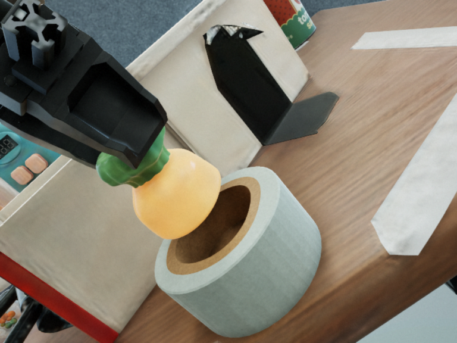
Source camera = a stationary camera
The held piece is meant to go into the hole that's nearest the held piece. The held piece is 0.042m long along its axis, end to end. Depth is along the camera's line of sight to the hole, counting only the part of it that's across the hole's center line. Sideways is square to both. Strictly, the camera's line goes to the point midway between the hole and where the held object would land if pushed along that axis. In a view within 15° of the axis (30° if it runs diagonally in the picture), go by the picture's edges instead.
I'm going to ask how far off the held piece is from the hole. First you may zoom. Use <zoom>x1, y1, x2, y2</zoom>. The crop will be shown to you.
<zoom>100, 90, 310, 300</zoom>
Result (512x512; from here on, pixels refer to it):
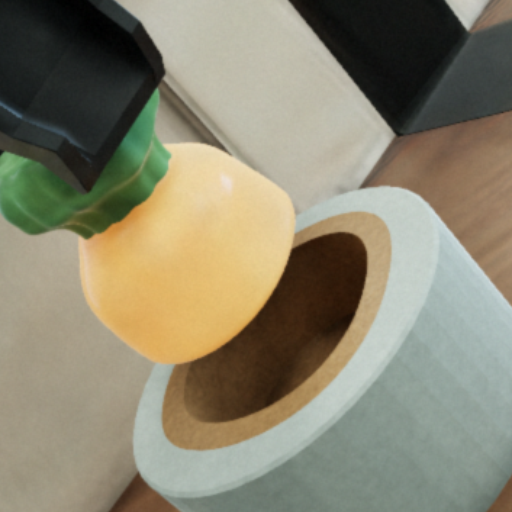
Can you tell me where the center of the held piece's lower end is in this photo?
(221, 275)
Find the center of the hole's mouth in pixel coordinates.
(274, 321)
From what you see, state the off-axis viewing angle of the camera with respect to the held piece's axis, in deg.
62.1 degrees
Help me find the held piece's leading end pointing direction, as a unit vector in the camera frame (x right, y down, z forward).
[0.63, 0.61, 0.49]
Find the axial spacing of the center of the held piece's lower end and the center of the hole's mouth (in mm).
8.3 mm
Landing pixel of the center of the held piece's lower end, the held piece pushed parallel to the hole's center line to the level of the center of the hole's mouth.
(250, 304)
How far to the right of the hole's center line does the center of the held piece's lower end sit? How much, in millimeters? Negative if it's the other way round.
-1.0
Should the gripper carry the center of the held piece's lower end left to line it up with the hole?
No
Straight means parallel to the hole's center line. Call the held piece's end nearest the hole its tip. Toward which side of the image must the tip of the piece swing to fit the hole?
Left
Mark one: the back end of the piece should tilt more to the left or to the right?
right
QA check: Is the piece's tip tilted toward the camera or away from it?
The tip is tilted 5.9° away from the camera.
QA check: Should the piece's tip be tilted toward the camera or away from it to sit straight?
The tip should be tilted 5.9° toward the camera.
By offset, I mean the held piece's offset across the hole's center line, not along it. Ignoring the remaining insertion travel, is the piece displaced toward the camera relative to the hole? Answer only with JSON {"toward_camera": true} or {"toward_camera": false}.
{"toward_camera": false}
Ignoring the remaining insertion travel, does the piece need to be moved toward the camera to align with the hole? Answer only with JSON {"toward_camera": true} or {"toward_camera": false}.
{"toward_camera": true}
